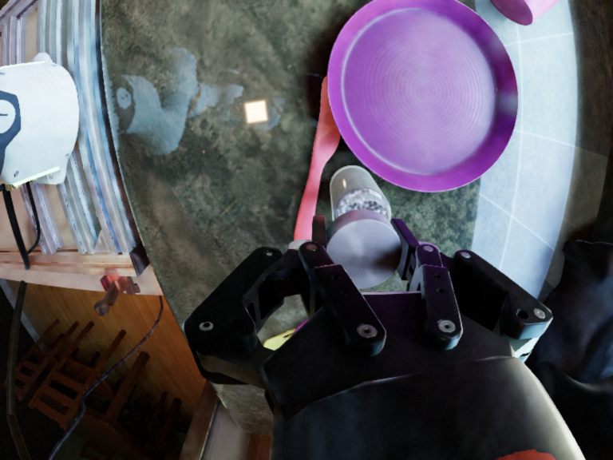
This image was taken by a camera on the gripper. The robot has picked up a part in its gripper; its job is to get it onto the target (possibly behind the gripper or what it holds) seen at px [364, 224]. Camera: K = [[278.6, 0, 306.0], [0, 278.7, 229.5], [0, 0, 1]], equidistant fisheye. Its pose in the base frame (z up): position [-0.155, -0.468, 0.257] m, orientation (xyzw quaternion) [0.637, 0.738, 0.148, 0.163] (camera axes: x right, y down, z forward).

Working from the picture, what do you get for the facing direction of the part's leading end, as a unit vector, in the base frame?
[0.02, -0.03, -1.00]
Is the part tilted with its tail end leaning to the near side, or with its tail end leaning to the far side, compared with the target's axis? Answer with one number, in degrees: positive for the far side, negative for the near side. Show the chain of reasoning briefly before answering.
Leading end at (359, 243)
10 mm back along its center line: (362, 252)
If it were straight, that would be at (361, 252)
The difference has a component of 0.0 px to the near side
At about 1.57 px/mm, that's 0.0 / 1.57 = 0.0 mm
Its tail end leans asin(0.0 / 10) = 0° that way
So: 0
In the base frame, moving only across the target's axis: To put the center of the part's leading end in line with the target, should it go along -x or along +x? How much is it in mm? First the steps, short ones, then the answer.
Move right ≈ 6.4 mm, along [-0.46, 0.89, 0.00]
Move to the far side ≈ 1.5 mm, along [0.89, 0.46, 0.00]
x: 6.4 × -0.46 + 1.5 × 0.89 = -1.6 mm
So: -x, 1.6 mm
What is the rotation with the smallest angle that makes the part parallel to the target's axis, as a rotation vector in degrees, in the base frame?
[2, 1, 0]
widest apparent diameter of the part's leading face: 74 px
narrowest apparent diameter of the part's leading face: 64 px
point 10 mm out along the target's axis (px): (366, 230)
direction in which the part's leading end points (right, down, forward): [0.02, -0.41, 0.91]
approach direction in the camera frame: [0.05, -0.43, 0.90]
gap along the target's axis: 26.2 mm
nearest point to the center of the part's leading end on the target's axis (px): (370, 243)
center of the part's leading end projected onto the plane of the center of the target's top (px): (354, 225)
